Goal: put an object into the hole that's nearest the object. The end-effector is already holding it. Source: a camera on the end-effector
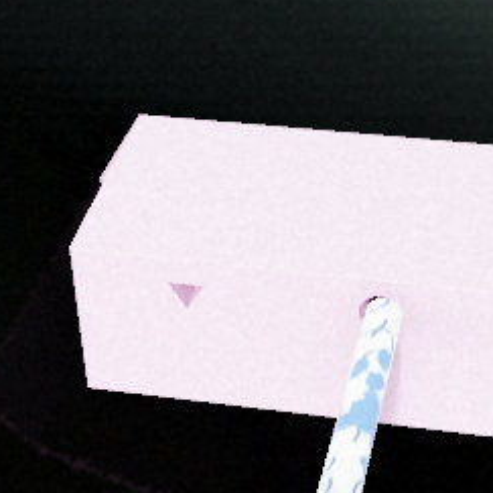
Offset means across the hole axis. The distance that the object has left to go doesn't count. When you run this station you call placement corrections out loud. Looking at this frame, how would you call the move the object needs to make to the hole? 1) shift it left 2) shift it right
1

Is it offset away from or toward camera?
Toward

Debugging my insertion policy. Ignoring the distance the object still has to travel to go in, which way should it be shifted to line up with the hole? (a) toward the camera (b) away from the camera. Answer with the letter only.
b

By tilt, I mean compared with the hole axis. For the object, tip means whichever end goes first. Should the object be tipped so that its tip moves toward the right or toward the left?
Its tip should move toward the left.

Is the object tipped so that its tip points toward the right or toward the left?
Its tip points toward the right.

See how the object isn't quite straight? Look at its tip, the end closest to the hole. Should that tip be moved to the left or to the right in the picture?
Left
